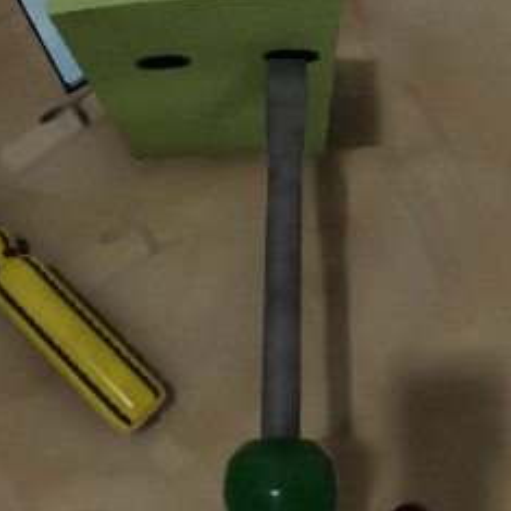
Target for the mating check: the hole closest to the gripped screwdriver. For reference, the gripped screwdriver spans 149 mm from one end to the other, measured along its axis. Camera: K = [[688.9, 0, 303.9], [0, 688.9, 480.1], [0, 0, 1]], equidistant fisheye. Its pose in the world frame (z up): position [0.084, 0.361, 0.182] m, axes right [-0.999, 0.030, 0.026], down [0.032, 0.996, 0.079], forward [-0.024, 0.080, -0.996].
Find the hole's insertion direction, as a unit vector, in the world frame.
[-0.01, -1.00, 0.00]
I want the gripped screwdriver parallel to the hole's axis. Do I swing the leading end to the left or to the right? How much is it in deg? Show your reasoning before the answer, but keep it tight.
Leading end at [287, 60]
50 mm back along its center line: [286, 280]
If it were straight, that would be at [290, 298]
The difference has a component of 3.1 px to the left
At about 5.72 px/mm, that's 3.1 / 5.72 = 0.5 mm
Its back end leans asin(0.5 / 50) = 1° that way, so its leading end points to the right
Answer: 1 degree left
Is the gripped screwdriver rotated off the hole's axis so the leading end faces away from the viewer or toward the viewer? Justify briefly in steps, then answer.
If it were straight, the gripped screwdriver would be seen about 60° from end-on
It's seen about 47° from end-on
Its back end leans 60 - 47 = 13° toward the viewer, so its leading end points away from the viewer
Answer: away
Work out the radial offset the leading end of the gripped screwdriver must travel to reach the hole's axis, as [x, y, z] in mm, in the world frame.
[-0.9, 0.0, -2.3]
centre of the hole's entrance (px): [291, 56]
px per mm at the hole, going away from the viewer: 2.4
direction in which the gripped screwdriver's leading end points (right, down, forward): [-0.01, -0.99, 0.14]
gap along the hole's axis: 2.3 mm
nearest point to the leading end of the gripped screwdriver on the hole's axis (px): [292, 65]
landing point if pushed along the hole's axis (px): [287, 50]
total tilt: 13 degrees
